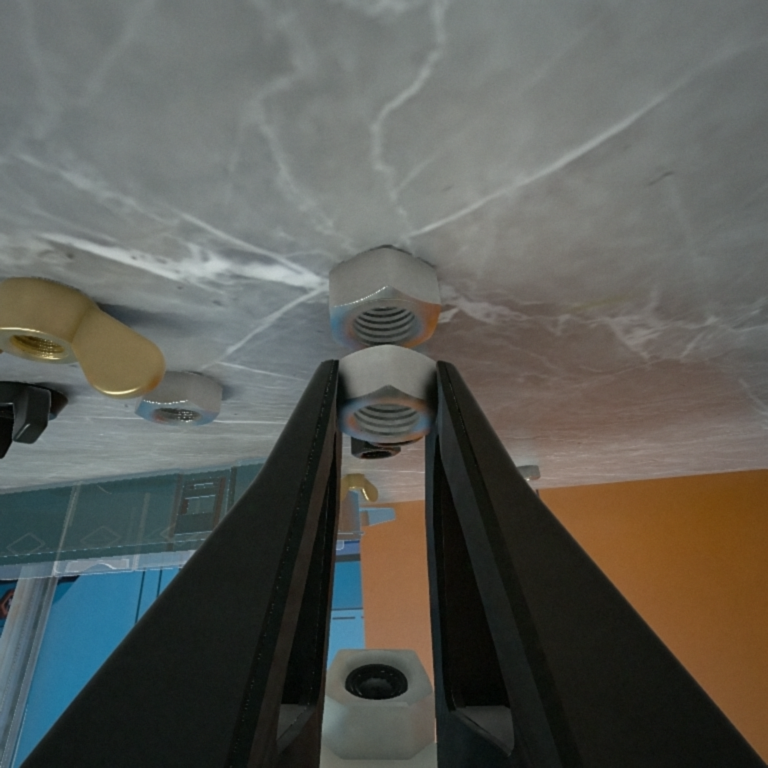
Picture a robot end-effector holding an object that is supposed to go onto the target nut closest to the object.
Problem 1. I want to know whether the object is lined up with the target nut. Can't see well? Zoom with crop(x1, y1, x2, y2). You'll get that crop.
crop(310, 260, 520, 470)
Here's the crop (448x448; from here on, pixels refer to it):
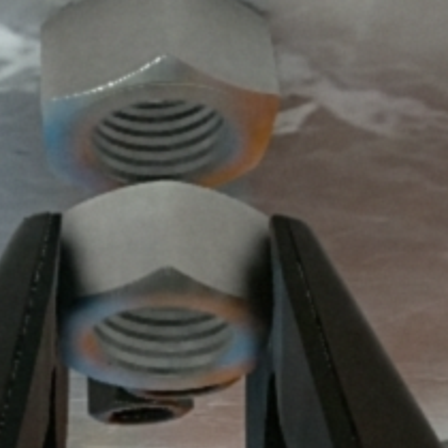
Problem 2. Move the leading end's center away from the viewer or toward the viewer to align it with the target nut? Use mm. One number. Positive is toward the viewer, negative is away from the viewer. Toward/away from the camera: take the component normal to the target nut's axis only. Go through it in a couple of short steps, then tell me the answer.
Leading end at (163, 246), target nut at (159, 148)
Gap along the axis ≈ 7.8 mm
Pushed straight on, it lands at (158, 185)
Its miss has a component of 36.5 px away from the viewer
Scale that way ≈ 4.71 px/mm
Offset = 36.5 / 4.71 = 7.7 mm
Answer: +7.7
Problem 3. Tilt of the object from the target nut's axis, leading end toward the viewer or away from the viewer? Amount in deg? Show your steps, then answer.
Leading end at (163, 246)
10 mm back along its center line: (163, 327)
If it were straight, that would be at (171, 333)
The difference has a component of 4.9 px toward the viewer
At about 3.09 px/mm, that's 4.9 / 3.09 = 1.6 mm
Its rear end leans asin(1.6 / 10) = 9° that way, so its leading end points away from the viewer
Answer: 9 degrees away
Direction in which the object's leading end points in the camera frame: [0.01, -0.84, 0.54]
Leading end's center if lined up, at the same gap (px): (165, 214)
